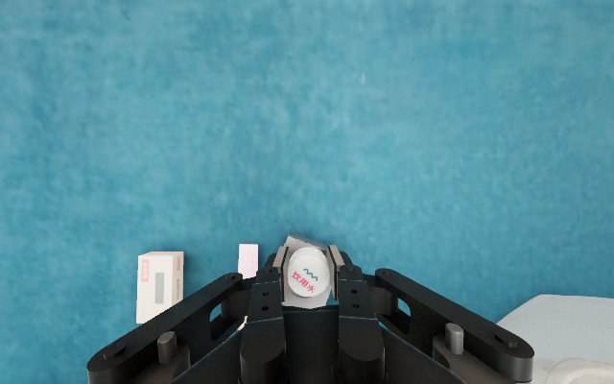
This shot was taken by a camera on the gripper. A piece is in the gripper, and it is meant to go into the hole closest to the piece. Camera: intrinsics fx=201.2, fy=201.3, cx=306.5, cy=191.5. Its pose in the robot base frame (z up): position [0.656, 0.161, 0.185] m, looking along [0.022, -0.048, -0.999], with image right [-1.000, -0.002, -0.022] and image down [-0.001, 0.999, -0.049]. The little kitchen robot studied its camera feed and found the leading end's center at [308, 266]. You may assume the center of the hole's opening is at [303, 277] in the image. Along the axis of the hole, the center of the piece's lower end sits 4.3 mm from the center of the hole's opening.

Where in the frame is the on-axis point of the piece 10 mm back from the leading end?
[308, 272]
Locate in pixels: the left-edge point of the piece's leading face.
[288, 264]
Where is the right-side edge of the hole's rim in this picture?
[323, 279]
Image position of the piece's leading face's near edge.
[309, 247]
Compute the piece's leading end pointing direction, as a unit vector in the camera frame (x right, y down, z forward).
[-0.01, -0.08, 1.00]
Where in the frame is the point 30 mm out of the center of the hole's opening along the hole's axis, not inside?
[301, 295]
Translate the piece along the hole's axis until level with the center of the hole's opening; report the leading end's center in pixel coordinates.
[308, 264]
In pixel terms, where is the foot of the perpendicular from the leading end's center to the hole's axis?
[303, 279]
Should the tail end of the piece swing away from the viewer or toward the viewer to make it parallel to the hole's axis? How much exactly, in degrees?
7° toward
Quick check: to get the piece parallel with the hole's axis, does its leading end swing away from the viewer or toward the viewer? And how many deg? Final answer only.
7° away
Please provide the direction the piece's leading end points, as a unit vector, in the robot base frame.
[0.03, -0.13, -0.99]
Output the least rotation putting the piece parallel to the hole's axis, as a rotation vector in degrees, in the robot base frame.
[8, 2, 0]
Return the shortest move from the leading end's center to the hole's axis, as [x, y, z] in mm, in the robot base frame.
[3.8, 10.2, 0.0]
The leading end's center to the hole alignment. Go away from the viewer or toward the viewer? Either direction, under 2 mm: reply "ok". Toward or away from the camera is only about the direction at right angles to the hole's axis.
away
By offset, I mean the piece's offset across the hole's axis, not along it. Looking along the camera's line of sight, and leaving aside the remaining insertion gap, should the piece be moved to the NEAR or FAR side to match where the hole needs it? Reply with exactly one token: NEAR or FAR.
FAR
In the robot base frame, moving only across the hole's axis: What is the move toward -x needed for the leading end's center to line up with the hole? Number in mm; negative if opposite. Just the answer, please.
-3.8
